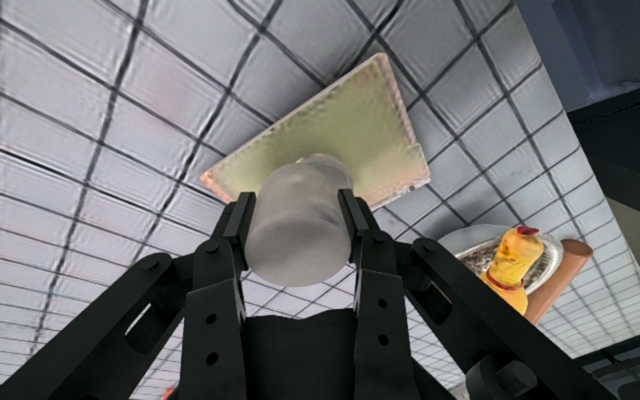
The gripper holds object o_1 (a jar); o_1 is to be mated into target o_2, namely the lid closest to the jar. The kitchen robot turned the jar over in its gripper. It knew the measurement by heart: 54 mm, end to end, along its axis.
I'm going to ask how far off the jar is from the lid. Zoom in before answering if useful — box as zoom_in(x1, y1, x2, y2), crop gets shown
zoom_in(180, 120, 370, 310)
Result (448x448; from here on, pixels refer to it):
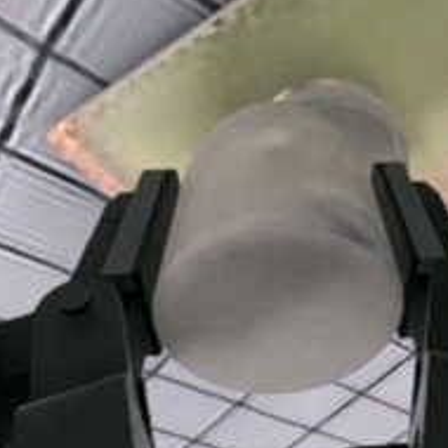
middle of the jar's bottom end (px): [277, 171]
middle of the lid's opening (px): [330, 172]
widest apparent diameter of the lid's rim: 149 px
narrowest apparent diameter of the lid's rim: 124 px
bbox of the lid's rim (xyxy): [255, 104, 402, 229]
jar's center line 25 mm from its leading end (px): [278, 227]
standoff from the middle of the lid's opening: 2 mm
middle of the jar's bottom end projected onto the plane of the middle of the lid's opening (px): [276, 166]
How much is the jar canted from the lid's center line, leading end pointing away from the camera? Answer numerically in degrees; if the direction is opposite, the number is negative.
0
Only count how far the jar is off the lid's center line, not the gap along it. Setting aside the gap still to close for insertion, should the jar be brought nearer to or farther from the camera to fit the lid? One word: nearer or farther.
farther
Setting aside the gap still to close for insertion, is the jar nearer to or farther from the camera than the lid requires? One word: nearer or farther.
nearer
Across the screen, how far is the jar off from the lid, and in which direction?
15 mm to the left
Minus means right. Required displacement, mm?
-15 mm
